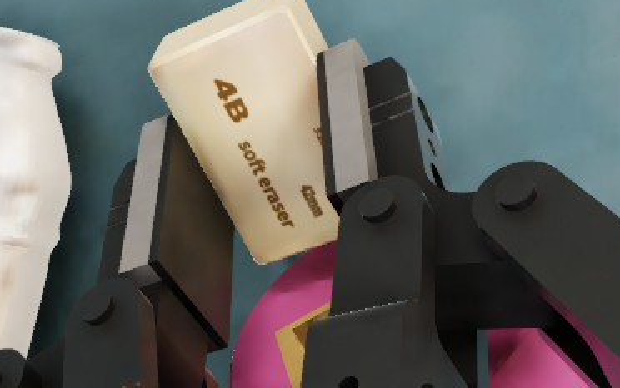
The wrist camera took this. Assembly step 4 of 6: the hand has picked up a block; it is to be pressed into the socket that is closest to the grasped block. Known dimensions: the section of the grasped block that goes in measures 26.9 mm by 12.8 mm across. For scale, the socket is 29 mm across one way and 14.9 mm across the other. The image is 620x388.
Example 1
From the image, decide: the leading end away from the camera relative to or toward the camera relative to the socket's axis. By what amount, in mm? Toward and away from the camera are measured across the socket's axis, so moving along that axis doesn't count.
away, 20 mm
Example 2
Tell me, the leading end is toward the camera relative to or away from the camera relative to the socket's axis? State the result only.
away
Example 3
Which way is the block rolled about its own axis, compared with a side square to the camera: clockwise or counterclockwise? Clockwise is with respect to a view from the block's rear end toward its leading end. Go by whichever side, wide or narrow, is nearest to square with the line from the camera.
clockwise
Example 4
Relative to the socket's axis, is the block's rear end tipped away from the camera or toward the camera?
away
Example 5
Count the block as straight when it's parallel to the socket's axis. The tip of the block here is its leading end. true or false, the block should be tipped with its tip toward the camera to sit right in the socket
false
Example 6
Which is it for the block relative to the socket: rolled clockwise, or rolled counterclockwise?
clockwise
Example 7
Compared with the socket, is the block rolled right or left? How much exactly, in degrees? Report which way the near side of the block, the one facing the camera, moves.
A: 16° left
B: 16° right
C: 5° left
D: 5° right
A
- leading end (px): (329, 228)
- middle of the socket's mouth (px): (377, 312)
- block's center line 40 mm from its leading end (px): (226, 41)
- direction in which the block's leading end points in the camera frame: [0.44, 0.84, 0.31]
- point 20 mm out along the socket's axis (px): (324, 222)
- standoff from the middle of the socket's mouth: 6 mm
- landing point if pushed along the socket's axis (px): (344, 253)
